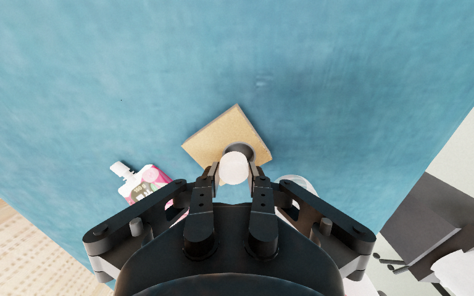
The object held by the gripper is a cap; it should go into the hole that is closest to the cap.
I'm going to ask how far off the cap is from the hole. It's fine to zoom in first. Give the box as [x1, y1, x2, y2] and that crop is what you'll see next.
[200, 110, 300, 210]
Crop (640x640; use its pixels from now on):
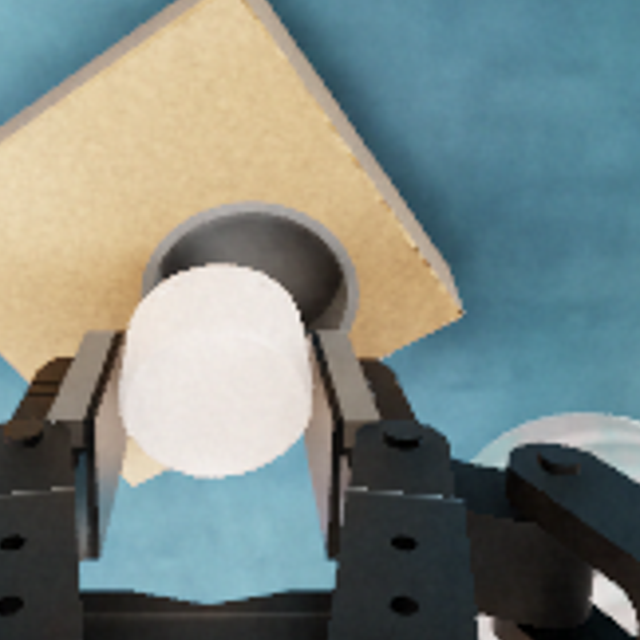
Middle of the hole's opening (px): [249, 298]
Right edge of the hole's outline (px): [347, 306]
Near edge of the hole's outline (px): [257, 211]
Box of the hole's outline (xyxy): [152, 212, 347, 376]
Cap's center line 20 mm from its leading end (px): [215, 407]
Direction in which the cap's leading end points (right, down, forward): [-0.02, -0.48, 0.87]
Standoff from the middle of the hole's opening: 9.9 mm
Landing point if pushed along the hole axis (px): [218, 308]
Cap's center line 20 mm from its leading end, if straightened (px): [207, 406]
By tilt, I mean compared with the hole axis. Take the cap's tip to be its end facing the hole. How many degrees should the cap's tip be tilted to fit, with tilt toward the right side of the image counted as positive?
4°
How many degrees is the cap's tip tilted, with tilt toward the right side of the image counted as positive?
-4°
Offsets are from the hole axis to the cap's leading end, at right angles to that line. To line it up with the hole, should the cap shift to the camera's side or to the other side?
the camera's side
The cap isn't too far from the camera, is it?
Yes, it is.
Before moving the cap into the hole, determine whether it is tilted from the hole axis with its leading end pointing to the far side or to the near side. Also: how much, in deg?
0 degrees
